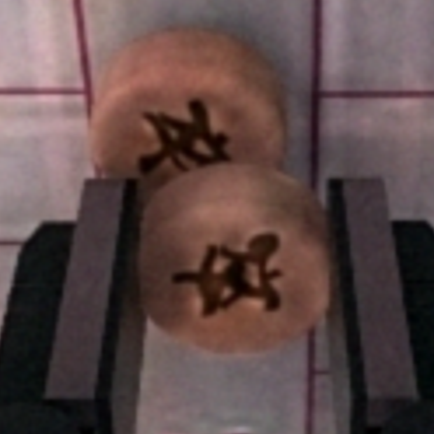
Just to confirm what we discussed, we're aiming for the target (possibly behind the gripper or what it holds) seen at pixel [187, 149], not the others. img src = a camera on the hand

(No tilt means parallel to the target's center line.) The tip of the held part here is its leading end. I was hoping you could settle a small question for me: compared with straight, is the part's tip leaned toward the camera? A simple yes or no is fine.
No
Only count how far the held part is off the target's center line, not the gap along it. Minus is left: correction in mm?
-6.5 mm
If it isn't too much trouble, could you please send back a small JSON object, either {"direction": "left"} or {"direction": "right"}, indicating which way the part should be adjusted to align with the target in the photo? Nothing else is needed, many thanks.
{"direction": "left"}
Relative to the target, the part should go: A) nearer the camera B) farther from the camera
A
